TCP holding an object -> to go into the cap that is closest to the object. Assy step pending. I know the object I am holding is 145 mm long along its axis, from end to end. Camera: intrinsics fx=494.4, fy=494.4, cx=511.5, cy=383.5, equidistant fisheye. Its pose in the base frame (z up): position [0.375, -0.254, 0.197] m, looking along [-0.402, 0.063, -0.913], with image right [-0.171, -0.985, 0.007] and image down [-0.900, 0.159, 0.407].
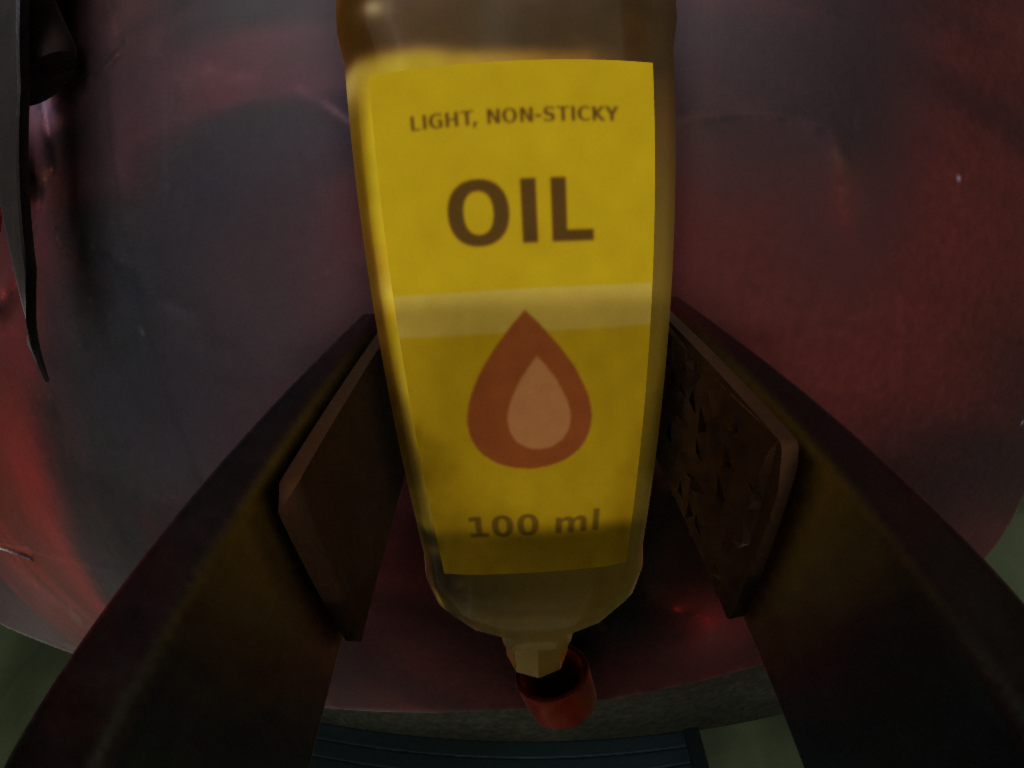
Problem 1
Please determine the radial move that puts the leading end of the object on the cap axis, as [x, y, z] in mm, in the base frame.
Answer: [0.1, -2.1, 1.7]
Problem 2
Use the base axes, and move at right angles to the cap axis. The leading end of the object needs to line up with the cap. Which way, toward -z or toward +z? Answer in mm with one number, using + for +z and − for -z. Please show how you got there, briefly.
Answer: Move to the right ≈ 1.6 mm, along [0.07, -0.97, -0.24]
Move further from the camera ≈ -2.1 mm, along [-0.02, 0.24, -0.97]
z: 1.6 × -0.24 + -2.1 × -0.97 = 1.7 mm
So: 1.7
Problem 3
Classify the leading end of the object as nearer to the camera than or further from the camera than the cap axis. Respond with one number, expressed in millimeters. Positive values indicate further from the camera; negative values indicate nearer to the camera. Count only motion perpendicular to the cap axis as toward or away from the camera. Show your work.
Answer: Leading end at (537, 652), cap at (550, 671)
Gap along the axis ≈ 7.6 mm
Pushed straight in, it lands at (542, 667)
Its miss has a component of 6.2 px further from the camera
Scale that way ≈ 2.92 px/mm
Offset = 6.2 / 2.92 = 2.1 mm
So: 2.1
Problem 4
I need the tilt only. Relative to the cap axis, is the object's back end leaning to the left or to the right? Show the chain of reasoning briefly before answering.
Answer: Leading end at (537, 652)
50 mm back along its center line: (531, 518)
If it were straight, that would be at (484, 513)
The difference has a component of 42.5 px to the right
At about 5.11 px/mm, that's 42.5 / 5.11 = 8.3 mm
Its back end leans asin(8.3 / 50) = 10° that way, so its leading end points to the left
So: right
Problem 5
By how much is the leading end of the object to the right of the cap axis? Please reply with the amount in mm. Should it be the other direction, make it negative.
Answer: -1.6
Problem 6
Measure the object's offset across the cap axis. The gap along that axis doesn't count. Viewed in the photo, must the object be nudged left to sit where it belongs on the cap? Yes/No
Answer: No
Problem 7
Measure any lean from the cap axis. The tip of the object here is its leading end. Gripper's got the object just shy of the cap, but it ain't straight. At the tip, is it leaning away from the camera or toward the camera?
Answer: Away
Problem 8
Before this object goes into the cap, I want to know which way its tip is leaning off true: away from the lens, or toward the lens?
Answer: Away from the lens
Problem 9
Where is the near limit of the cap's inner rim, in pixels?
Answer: (560, 695)
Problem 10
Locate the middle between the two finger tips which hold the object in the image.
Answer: (524, 375)
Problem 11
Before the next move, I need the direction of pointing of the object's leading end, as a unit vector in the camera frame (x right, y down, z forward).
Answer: [0.05, 0.88, 0.46]
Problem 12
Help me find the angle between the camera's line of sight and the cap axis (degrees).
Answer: 33°
